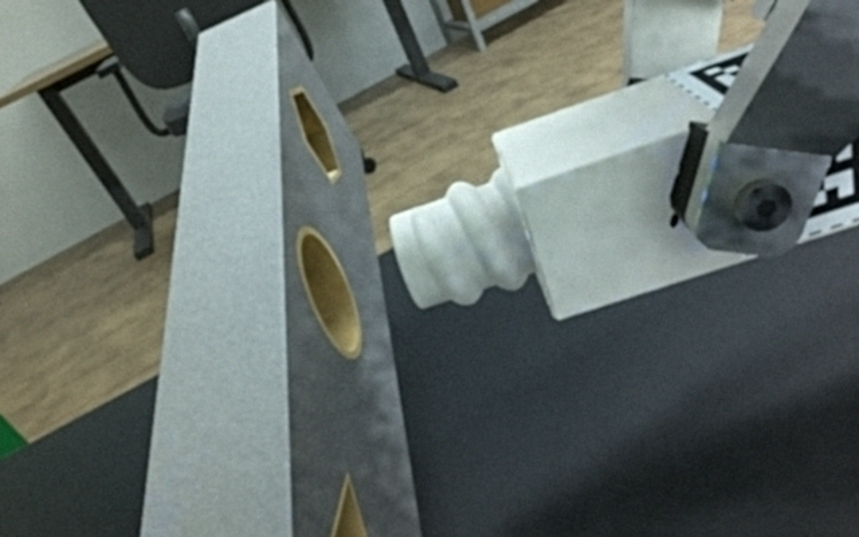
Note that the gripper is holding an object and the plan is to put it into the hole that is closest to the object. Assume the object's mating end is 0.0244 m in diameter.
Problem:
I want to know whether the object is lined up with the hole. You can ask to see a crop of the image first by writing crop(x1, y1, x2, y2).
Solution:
crop(230, 0, 740, 510)
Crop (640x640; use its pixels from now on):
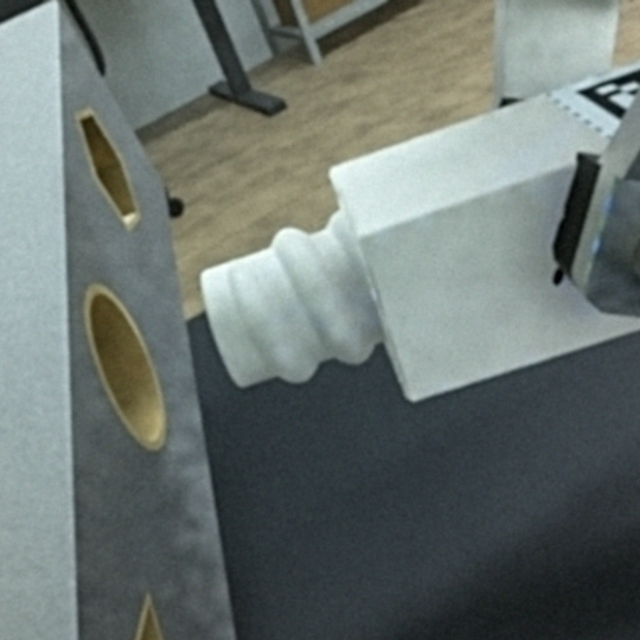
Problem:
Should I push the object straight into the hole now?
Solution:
No. Swing the object's rear end 3° up in the image and 3° toward the camera, pivoting on its leading end. Then guide it straight in.
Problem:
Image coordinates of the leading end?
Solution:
[221, 330]
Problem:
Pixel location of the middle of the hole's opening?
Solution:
[127, 366]
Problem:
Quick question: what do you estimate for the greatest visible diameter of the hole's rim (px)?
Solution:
157
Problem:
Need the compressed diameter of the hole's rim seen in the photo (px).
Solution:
46
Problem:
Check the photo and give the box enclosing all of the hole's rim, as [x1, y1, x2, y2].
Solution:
[89, 293, 161, 440]
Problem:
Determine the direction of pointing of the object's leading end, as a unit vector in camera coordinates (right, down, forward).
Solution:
[-0.94, 0.31, 0.10]
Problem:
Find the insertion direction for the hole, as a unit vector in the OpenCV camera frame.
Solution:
[-0.92, 0.35, 0.16]
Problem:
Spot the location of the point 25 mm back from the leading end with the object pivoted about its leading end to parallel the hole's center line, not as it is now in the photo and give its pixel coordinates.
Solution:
[364, 274]
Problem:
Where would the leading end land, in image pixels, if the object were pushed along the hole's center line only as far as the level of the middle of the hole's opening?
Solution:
[128, 365]
